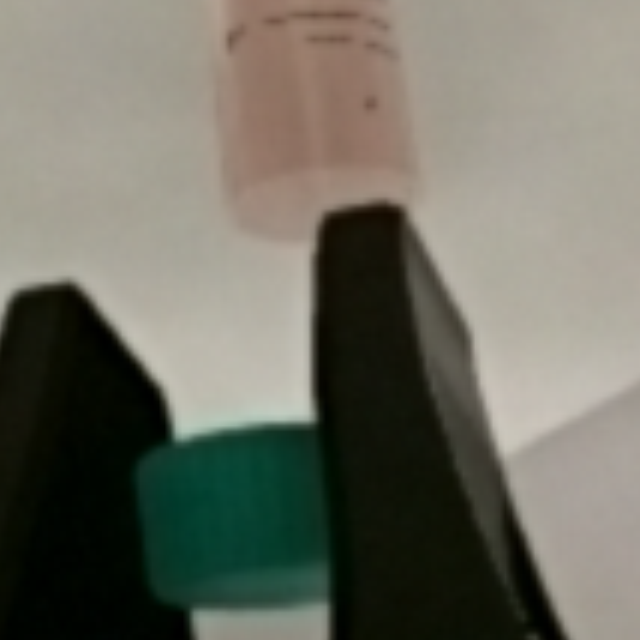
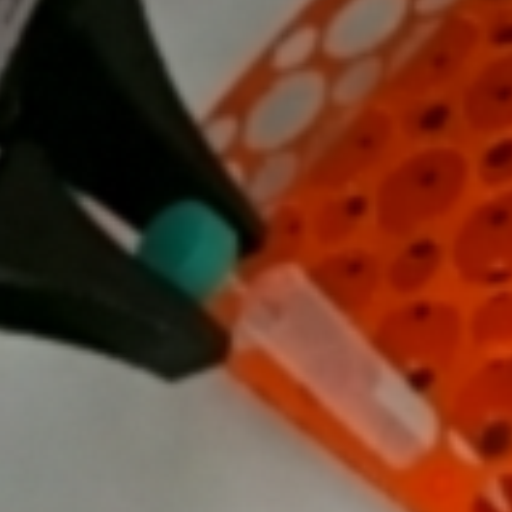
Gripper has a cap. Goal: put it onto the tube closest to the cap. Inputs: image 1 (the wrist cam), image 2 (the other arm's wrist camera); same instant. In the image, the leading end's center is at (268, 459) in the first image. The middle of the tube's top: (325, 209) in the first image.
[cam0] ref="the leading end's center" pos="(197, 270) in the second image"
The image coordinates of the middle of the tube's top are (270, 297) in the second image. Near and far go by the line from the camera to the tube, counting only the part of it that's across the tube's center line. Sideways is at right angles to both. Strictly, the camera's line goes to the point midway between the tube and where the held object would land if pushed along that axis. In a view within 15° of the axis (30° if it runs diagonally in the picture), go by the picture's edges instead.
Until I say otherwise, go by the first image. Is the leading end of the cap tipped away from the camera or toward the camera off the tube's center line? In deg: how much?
away, 1°
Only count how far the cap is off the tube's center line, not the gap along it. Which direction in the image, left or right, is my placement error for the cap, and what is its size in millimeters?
Left, 6.8 mm
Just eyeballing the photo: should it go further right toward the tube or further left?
It should go further right.
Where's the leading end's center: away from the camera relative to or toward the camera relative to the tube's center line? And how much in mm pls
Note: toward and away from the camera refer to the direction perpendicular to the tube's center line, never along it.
toward, 0.7 mm
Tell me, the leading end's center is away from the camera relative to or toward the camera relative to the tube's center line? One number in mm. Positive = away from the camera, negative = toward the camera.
-0.7
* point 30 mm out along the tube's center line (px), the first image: (367, 556)
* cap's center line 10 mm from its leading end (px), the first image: (281, 581)
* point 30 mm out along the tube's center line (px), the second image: (193, 218)
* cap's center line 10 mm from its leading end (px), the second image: (169, 243)
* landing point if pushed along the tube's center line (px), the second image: (252, 324)
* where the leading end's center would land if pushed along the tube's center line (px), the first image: (244, 214)
